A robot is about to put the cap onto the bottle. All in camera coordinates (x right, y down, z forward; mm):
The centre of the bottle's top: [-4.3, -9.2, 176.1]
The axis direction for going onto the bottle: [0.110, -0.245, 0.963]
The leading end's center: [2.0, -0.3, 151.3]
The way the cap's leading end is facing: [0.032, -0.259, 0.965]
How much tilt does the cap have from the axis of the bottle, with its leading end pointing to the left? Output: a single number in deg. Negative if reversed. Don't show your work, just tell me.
4

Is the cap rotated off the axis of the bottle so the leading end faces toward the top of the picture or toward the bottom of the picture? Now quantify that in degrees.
1° up

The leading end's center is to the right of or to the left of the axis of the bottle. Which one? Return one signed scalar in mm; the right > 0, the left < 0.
9

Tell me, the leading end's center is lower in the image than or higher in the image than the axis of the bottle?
lower
